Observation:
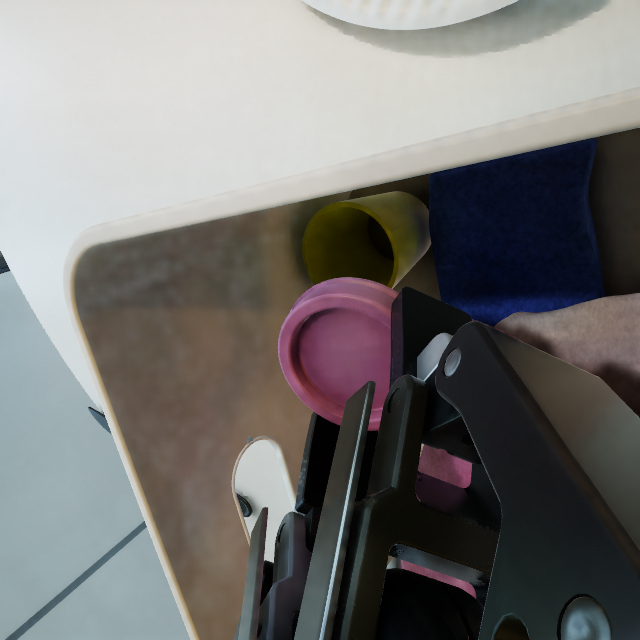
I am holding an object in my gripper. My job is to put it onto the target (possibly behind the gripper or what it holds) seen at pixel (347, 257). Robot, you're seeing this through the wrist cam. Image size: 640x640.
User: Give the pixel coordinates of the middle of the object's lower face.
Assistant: [359, 351]
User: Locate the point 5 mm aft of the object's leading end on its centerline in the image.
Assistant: [354, 359]
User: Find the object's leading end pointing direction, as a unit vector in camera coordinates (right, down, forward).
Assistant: [0.37, -0.46, 0.80]
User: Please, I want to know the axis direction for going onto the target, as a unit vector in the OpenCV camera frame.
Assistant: [0.51, -0.36, 0.79]
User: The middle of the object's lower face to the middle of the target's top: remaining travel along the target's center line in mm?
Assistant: 56 mm
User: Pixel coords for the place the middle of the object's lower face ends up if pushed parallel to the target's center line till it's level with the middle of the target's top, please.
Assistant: [422, 293]
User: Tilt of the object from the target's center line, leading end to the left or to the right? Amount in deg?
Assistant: left, 8°
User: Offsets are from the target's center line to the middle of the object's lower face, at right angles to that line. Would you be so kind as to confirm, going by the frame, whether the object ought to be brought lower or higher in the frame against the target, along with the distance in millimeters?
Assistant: Higher, 10 mm
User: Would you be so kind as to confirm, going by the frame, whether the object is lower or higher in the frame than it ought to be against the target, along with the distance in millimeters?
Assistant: Lower, 10 mm
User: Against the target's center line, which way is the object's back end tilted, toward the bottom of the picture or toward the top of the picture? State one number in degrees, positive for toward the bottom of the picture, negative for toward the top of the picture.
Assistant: +5
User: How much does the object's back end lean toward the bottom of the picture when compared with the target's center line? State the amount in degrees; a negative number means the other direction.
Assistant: +5
